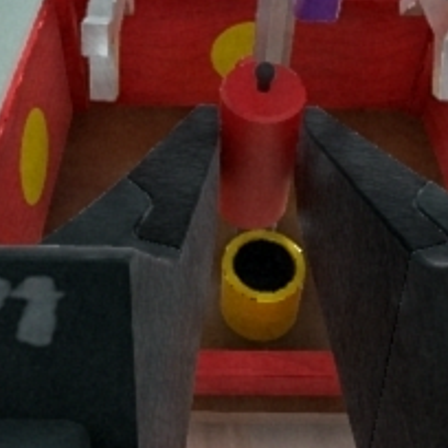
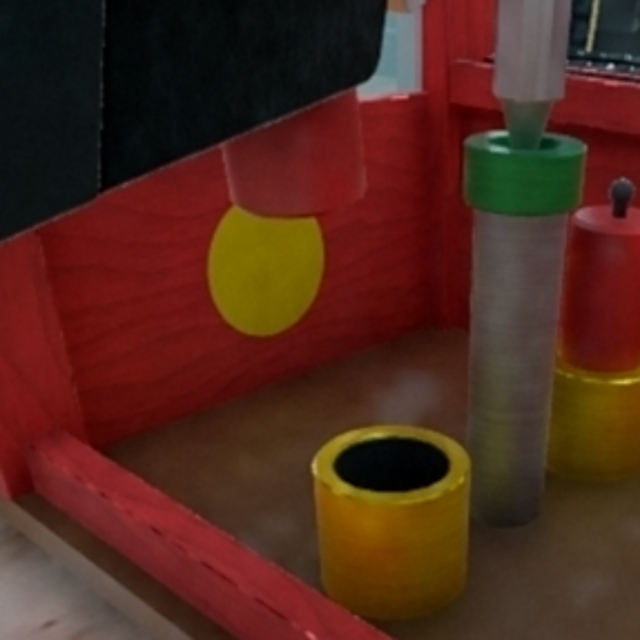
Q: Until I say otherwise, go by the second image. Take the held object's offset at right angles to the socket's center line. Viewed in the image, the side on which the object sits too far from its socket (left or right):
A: Left
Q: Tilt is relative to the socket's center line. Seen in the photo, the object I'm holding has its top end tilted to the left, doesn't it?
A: Yes
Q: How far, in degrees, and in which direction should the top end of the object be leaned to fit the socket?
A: 4° to the right
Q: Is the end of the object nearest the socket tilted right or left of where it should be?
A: right
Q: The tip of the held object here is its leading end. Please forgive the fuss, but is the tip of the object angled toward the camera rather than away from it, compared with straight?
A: No
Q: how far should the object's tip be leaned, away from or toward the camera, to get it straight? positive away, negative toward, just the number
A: -3°
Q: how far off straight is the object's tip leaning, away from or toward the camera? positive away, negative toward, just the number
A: +3°
